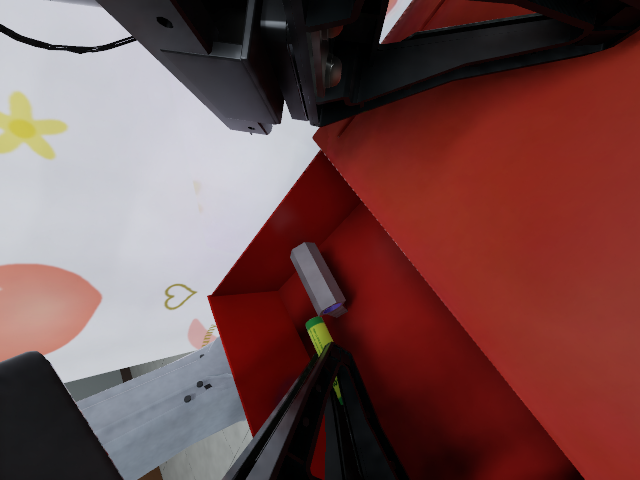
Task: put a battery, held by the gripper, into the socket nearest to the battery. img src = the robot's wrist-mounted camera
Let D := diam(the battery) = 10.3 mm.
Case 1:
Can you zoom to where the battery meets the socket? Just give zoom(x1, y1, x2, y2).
zoom(260, 280, 370, 390)
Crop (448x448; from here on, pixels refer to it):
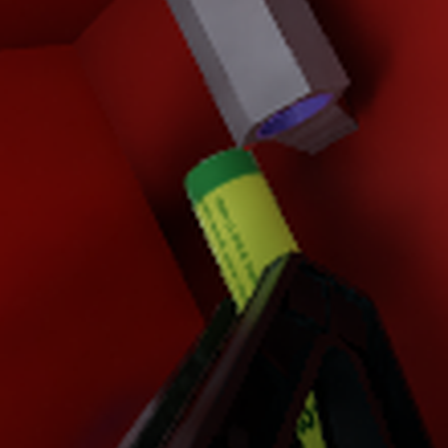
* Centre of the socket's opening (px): [294, 115]
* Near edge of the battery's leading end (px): [206, 148]
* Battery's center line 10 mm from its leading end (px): [244, 225]
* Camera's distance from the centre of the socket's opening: 16.4 cm
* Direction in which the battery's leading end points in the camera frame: [-0.43, -0.72, 0.54]
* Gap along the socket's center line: 1.8 mm
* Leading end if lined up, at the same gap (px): [299, 126]
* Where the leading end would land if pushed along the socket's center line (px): [208, 147]
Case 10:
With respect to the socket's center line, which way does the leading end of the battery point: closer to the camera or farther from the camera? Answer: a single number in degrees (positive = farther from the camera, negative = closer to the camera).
6.8
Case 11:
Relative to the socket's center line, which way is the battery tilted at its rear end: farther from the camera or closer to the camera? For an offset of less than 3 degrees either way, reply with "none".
Closer
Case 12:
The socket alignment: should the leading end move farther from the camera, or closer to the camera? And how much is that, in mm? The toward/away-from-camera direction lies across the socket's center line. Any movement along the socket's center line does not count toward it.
Hard to tell from this view: probably between 6.0 mm farther and 17.0 mm farther. I'd look again from closer, or from another side.
